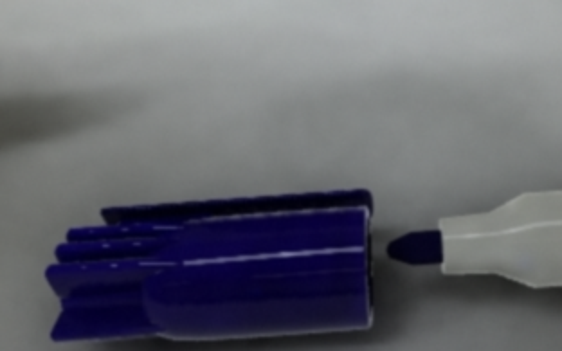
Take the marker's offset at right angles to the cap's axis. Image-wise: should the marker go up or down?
Down
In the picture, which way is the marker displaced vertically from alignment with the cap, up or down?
Up
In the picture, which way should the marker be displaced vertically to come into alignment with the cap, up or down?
Down
